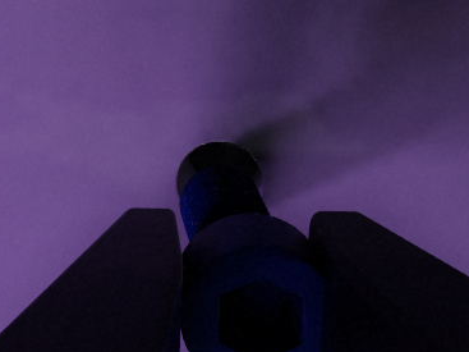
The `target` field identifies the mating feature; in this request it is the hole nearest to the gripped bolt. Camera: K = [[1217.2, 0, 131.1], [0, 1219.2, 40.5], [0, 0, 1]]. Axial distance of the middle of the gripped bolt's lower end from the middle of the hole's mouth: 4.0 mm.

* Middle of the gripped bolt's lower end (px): (219, 201)
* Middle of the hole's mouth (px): (219, 183)
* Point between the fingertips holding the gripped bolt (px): (225, 268)
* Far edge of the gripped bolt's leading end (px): (213, 239)
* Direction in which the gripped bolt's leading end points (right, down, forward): [-0.01, -0.21, 0.98]
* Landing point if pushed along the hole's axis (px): (221, 190)
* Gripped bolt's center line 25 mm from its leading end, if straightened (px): (204, 292)
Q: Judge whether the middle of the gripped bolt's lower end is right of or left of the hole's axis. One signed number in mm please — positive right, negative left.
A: +0.3
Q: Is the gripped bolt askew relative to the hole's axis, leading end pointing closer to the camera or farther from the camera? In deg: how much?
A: Closer, 1 degree
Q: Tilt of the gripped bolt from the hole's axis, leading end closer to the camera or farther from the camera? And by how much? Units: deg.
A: Closer, 1 degree
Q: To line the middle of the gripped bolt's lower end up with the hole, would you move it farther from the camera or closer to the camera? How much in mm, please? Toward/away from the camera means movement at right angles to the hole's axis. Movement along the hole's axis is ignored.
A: Closer, 0.7 mm
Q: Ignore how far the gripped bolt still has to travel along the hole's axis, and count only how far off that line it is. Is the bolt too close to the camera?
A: No.
